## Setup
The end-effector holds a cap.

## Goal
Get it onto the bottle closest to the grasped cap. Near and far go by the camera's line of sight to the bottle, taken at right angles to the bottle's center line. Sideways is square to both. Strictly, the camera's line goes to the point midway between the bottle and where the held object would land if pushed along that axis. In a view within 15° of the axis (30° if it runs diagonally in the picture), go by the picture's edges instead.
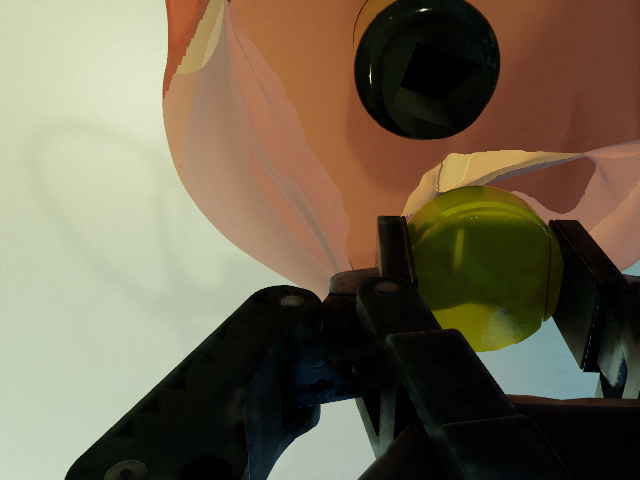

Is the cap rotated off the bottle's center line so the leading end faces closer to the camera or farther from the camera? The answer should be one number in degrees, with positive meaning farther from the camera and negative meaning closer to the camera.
1
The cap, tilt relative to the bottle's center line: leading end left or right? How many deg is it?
Left, 1 degree
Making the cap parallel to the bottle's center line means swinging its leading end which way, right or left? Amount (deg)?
Right, 1 degree
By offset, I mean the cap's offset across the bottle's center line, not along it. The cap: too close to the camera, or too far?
Too far
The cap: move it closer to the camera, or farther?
Closer
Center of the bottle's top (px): (436, 87)
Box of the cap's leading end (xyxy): [396, 185, 547, 319]
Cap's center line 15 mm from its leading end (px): (482, 283)
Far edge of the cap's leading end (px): (497, 314)
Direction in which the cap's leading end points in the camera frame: [0.03, -0.42, 0.91]
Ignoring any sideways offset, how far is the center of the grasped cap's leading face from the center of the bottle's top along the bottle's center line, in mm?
Can't tell exactly from nearly end-on: roughly 31 to 52 mm. A look from the side would settle it.
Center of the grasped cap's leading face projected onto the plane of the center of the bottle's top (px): (448, 195)
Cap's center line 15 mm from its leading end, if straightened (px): (481, 284)
